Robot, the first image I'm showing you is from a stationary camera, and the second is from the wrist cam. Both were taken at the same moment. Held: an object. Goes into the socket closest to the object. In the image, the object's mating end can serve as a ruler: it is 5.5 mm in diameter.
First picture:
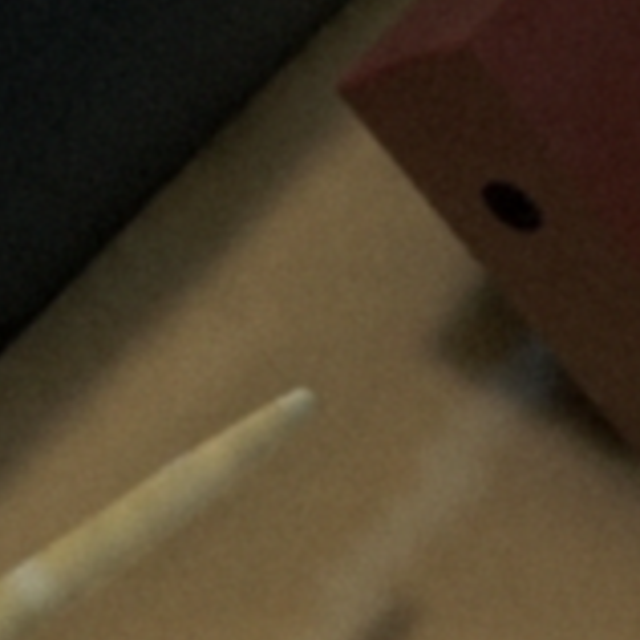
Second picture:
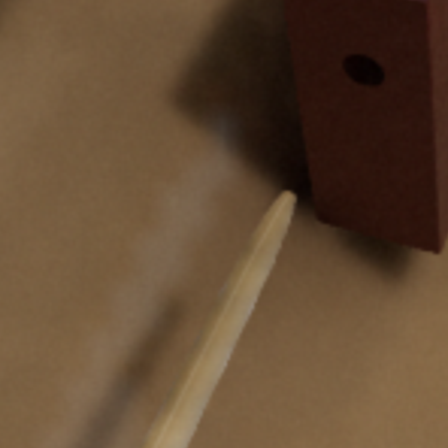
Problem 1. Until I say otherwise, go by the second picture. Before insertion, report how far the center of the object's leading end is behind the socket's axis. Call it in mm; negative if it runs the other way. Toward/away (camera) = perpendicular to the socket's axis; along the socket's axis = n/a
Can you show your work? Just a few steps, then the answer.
The second picture: leading end at (289, 195), socket at (363, 70)
The first picture: leading end at (310, 396), socket at (511, 207)
Let g be the gap along the axis, d the offset away from the second picture's camera, and s the offset to the right in the second picture
s ≈ -1.7 mm
In the second picture it looks 23.5 mm out along the axis: 0.8 g + 0.61 d = 23.5
In the first picture it looks -3.9 mm across the axis (right is positive): 0.69 d + 0.73 s = -3.9
Solving: g = 32.3 mm, d = -3.9 mm
Final answer: -3.9
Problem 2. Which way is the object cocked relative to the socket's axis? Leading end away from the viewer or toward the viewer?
away
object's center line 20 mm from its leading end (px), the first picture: (158, 507)
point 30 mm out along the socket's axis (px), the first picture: (352, 406)
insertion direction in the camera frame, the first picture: [0.59, -0.61, 0.53]
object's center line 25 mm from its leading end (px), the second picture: (240, 292)
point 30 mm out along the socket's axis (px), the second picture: (299, 199)
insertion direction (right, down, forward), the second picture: [0.40, -0.78, 0.48]
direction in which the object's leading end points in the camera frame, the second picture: [0.32, -0.63, 0.70]
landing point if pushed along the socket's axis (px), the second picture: (361, 54)
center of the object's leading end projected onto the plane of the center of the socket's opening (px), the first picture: (488, 180)
